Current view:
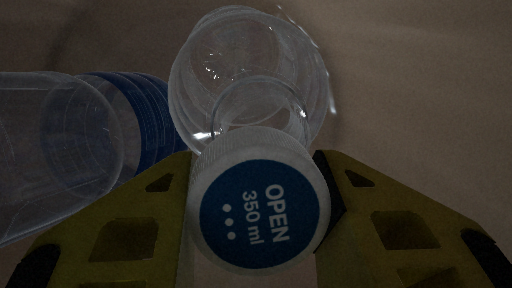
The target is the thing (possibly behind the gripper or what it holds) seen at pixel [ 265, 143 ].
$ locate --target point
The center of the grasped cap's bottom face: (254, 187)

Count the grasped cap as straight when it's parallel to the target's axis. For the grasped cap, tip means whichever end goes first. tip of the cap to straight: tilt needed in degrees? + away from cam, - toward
-5°

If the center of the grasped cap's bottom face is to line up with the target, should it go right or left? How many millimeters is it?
right, 5.7 mm

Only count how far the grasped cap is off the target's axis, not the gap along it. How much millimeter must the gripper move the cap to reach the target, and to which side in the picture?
5.7 mm to the right

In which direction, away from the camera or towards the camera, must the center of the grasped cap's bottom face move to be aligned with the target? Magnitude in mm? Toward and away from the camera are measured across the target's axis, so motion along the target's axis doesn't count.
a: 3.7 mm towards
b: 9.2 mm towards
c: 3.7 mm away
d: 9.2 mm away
a

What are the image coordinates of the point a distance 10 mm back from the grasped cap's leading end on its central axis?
(258, 206)

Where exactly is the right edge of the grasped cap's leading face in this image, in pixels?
(315, 170)

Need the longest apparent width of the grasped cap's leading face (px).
127 px

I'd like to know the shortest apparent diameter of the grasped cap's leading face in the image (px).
116 px

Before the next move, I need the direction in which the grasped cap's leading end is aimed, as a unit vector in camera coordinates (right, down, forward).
[-0.09, -0.29, 0.95]

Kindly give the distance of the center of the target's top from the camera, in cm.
10.1 cm

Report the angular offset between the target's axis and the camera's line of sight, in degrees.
23 degrees

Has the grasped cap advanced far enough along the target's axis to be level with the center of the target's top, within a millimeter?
no

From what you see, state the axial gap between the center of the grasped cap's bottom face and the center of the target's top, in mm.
15.1 mm

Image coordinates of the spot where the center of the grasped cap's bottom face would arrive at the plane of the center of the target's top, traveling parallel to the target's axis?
(248, 161)
